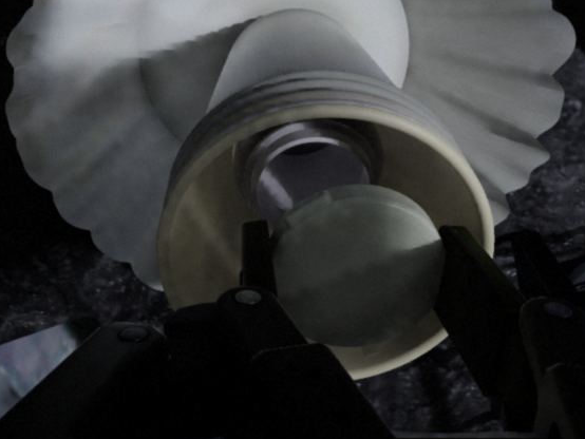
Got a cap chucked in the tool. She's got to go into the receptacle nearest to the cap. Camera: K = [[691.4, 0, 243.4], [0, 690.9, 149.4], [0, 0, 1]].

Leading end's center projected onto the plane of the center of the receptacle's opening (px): (350, 252)
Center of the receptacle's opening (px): (324, 260)
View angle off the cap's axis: 36 deg
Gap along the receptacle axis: 3 mm
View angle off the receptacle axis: 36 deg
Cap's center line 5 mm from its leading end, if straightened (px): (354, 271)
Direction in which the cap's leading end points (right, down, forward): [-0.02, -0.44, 0.90]
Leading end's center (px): (351, 259)
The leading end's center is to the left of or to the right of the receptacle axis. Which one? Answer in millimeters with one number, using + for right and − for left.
+7
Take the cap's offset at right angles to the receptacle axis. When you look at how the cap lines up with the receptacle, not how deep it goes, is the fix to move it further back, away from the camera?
Yes
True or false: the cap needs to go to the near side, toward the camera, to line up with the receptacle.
False
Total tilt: 3 deg
